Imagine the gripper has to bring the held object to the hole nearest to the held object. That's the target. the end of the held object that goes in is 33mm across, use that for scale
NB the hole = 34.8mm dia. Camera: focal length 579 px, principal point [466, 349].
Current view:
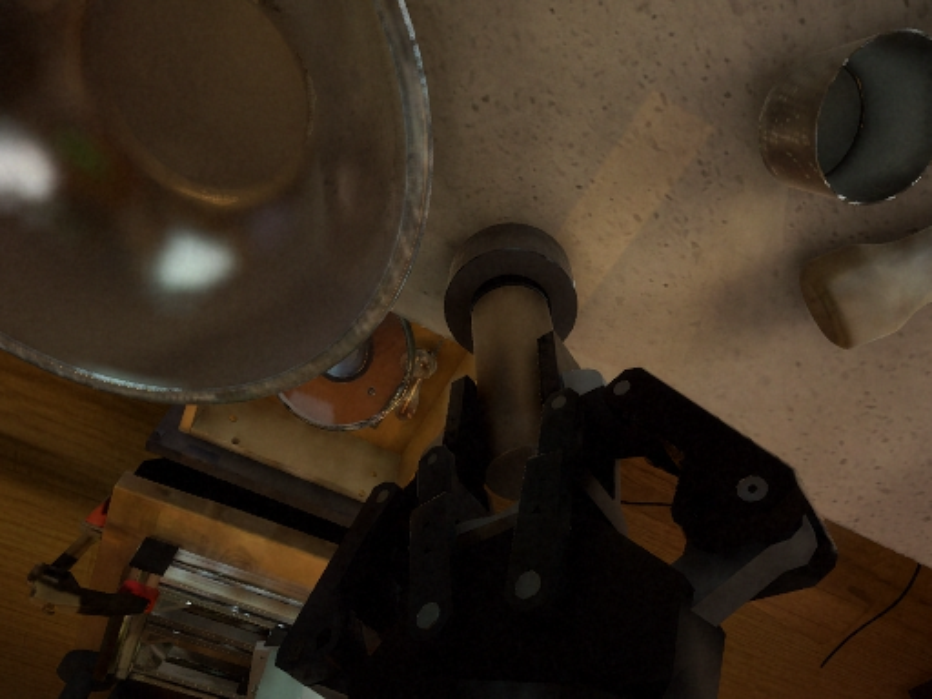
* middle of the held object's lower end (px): [509, 313]
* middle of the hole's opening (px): [510, 310]
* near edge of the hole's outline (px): [510, 273]
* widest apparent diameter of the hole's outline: 82 px
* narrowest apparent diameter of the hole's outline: 70 px
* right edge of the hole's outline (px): [551, 310]
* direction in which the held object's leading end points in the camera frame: [-0.05, -0.69, 0.72]
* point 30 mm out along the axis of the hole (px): [510, 349]
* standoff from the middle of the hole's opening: 4.8 mm
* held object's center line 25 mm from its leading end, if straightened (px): [509, 345]
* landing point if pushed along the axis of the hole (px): [509, 307]

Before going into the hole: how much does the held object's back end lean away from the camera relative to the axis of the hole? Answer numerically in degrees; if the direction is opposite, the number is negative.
10

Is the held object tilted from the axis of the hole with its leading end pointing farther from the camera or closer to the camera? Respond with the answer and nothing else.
closer

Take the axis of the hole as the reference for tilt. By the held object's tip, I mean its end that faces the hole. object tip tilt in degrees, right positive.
-6

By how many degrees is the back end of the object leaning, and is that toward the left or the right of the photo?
6°, toward the right.

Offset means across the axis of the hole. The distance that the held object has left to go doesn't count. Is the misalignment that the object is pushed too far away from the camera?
No

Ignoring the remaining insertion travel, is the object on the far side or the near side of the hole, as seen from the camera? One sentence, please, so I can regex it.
It is on the near side.
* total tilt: 12 deg
